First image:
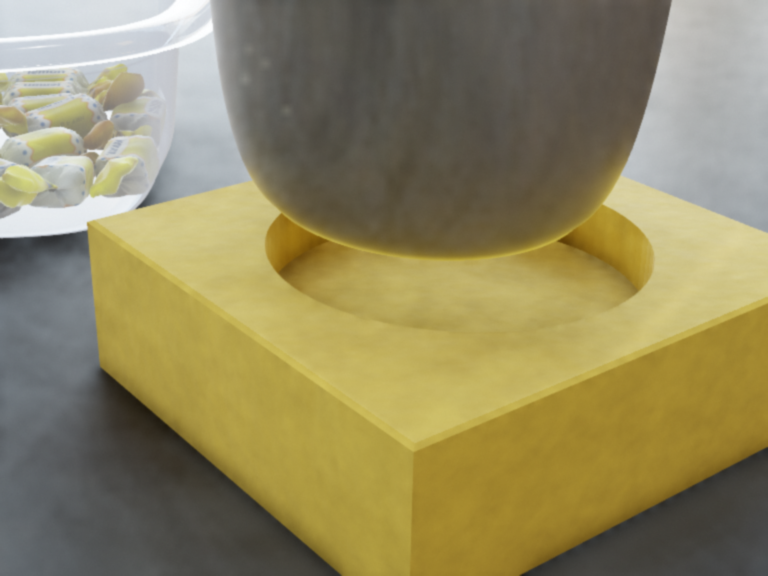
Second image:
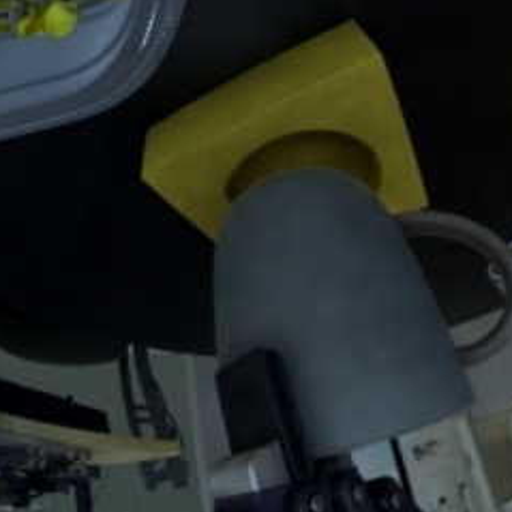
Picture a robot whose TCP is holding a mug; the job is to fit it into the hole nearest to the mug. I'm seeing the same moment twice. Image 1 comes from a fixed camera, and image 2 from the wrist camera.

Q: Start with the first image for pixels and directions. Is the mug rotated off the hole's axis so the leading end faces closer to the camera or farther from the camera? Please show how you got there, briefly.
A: If it were straight, the mug would be seen about 68° from end-on
It's seen about 66° from end-on
Its rear end leans 68 - 66 = 2° closer to the camera, so its leading end points farther from the camera
=> Farther
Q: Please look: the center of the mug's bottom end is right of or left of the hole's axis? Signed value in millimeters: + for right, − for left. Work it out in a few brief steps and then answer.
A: Leading end at (426, 190), hole at (458, 241)
Gap along the axis ≈ 11.7 mm
Pushed straight in, it lands at (424, 243)
Its miss has a component of 33.6 px left
Scale that way ≈ 4.88 px/mm
Offset = 33.6 / 4.88 = 6.9 mm
=> -6.9
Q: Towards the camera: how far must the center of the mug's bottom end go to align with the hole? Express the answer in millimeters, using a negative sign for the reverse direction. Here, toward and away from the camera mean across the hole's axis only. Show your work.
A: The first image: leading end at (426, 190), hole at (458, 241)
The second image: leading end at (296, 214), hole at (305, 194)
Let g be the gap along the axis, d the offset away from the first image's camera, and s the offset to the right in the first image
s ≈ -6.9 mm
In the first image it looks 10.1 mm out along the axis: 0.92 g + 0.4 d + 0.01 s = 10.1
In the second image it looks 7.6 mm out along the axis: 0.75 g - 0.58 d + 0.31 s = 7.6
Solving: g = 11.7 mm, d = -1.6 mm
=> -1.6
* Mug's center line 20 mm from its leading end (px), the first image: (432, 95)
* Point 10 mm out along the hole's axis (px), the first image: (460, 196)
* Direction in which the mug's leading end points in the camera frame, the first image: [-0.05, 0.88, 0.48]
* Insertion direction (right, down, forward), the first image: [-0.01, 0.90, 0.44]
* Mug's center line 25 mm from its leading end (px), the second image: (308, 259)
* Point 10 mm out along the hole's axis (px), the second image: (310, 209)
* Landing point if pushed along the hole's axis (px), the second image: (291, 196)
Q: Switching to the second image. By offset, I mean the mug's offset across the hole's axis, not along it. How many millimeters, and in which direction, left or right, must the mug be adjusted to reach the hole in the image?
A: 6.8 mm, right
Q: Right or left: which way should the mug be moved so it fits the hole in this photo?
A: right
